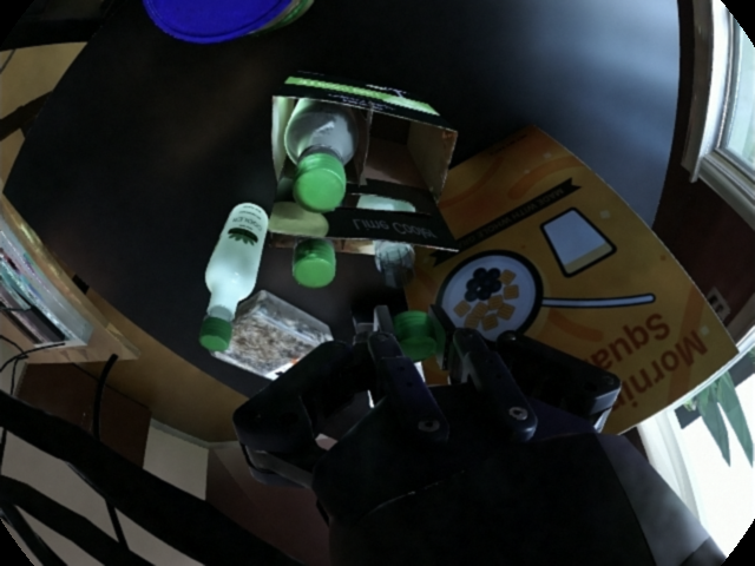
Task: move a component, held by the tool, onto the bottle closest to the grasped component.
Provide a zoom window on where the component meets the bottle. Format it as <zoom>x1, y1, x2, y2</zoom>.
<zoom>330, 250, 470, 390</zoom>
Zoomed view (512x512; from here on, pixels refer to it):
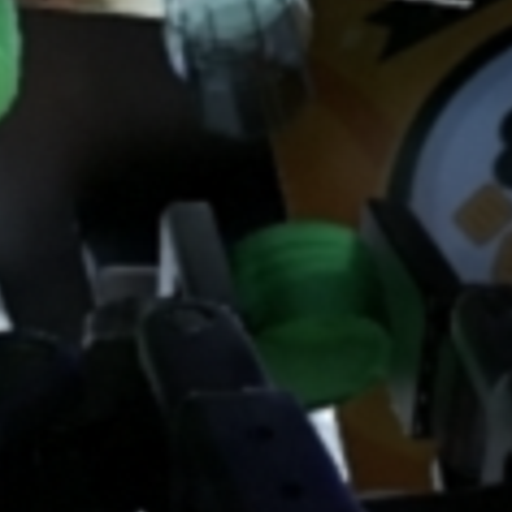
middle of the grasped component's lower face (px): (292, 275)
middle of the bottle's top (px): (253, 97)
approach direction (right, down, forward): [-0.12, -0.72, 0.68]
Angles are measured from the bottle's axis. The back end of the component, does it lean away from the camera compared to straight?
No
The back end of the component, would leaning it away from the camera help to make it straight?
Yes
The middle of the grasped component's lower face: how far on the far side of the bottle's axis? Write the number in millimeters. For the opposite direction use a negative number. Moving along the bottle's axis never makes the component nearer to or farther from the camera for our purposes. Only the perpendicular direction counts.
7.0
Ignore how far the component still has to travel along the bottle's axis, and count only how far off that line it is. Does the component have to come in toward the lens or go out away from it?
in
